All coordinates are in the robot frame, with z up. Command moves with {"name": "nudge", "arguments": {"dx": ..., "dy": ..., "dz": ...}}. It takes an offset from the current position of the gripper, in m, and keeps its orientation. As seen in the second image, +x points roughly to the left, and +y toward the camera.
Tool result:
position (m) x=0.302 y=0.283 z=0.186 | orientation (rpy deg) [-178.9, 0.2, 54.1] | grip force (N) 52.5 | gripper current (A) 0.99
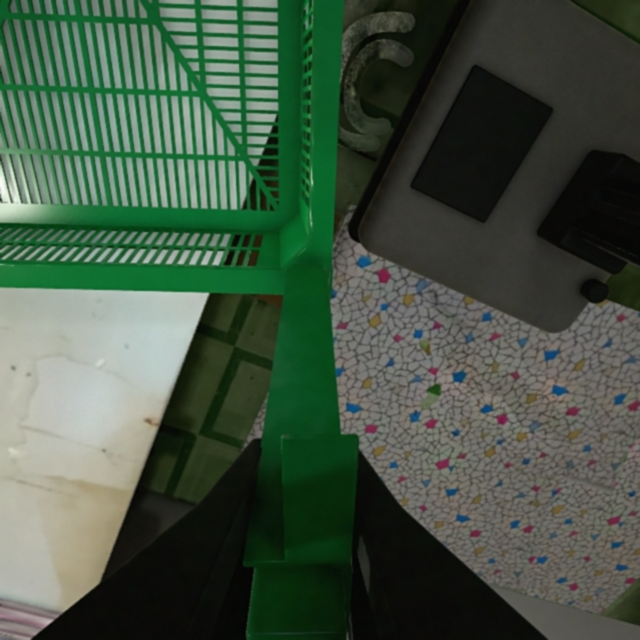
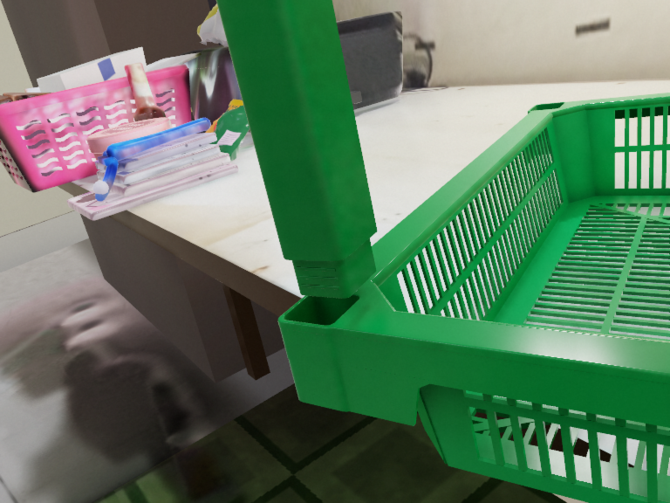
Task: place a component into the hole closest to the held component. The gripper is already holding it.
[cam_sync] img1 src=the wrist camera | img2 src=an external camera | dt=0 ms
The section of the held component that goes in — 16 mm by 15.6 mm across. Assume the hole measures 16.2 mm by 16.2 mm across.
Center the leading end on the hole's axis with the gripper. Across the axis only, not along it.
{"name": "nudge", "arguments": {"dx": 0.006, "dy": 0.000, "dz": 0.000}}
